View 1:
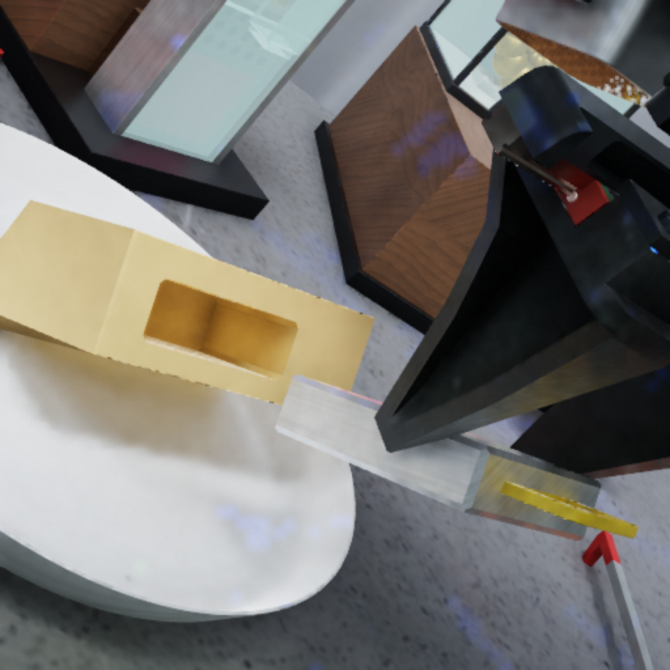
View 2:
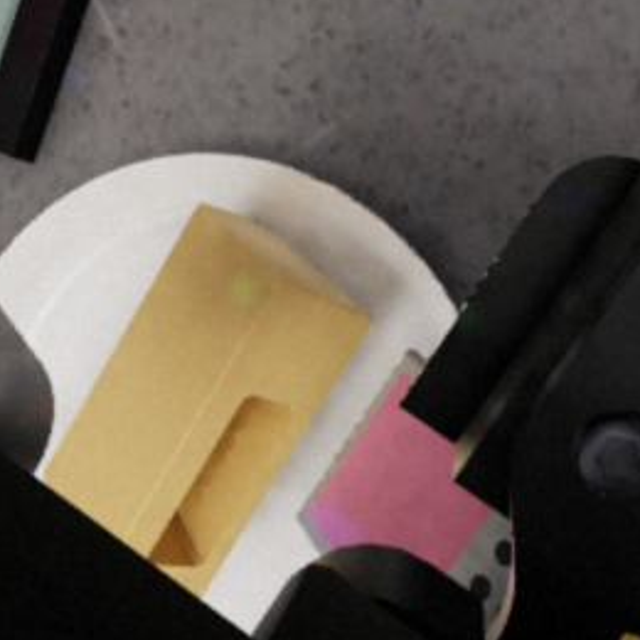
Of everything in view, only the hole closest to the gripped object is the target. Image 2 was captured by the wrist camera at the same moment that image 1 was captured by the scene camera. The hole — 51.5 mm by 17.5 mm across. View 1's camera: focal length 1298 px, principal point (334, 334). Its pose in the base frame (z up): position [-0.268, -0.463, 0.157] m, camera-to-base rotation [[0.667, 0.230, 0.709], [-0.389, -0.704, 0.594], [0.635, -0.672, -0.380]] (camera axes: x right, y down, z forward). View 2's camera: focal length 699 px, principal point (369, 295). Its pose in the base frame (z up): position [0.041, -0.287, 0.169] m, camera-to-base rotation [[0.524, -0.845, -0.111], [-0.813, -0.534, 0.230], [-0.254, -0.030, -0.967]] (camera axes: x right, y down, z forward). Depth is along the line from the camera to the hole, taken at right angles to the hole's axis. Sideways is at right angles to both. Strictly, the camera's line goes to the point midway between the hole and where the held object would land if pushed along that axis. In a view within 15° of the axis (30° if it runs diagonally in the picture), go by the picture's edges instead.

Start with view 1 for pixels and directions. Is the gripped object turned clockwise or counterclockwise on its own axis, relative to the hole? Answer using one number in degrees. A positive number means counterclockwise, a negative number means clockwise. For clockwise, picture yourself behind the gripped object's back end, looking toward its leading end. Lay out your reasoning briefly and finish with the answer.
Across its leading end, its midline runs from (334, 446) to (353, 392)
Matched to the hole, that would run from (334, 446) to (352, 392)
So it's rolled about 1° clockwise
Final answer: -1

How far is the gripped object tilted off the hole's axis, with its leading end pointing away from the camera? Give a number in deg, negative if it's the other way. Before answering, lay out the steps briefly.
Leading end at (343, 419)
50 mm back along its center line: (477, 472)
If it were straight, that would be at (480, 472)
The difference has a component of 2.4 px closer to the camera
At about 2.44 px/mm, that's 2.4 / 2.44 = 1.0 mm
Its back end leans asin(1.0 / 50) = 1° that way, so its leading end points farther from the camera
Final answer: 1

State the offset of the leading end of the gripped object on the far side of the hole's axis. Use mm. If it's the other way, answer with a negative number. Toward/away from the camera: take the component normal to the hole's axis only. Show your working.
View 1: leading end at (343, 419), hole at (224, 331)
View 2: leading end at (368, 438), hole at (222, 484)
Let g be the gap along the axis, d the offset away from view 1's camera, and s the offset downward in view 1
s ≈ 11.2 mm
In view 1 it looks 39.0 mm out along the axis: 0.65 g + 0.76 d - 0.02 s = 39.0
In view 2 it looks 10.2 mm out along the axis: 0.73 g - 0.37 d + 0.57 s = 10.2
Solving: g = 21.9 mm, d = 32.9 mm
Final answer: 32.9
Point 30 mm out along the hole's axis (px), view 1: (297, 357)
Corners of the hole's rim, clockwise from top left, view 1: (162, 276), (300, 323), (280, 381), (140, 340)
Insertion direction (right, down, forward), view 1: [-0.67, -0.22, 0.71]
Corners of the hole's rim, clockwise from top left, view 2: (246, 393), (299, 408), (200, 567), (143, 564)
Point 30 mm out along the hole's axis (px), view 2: (274, 568)
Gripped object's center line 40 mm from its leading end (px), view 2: (476, 559)
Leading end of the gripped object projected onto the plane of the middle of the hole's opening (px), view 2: (323, 390)
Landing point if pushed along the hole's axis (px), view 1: (292, 399)
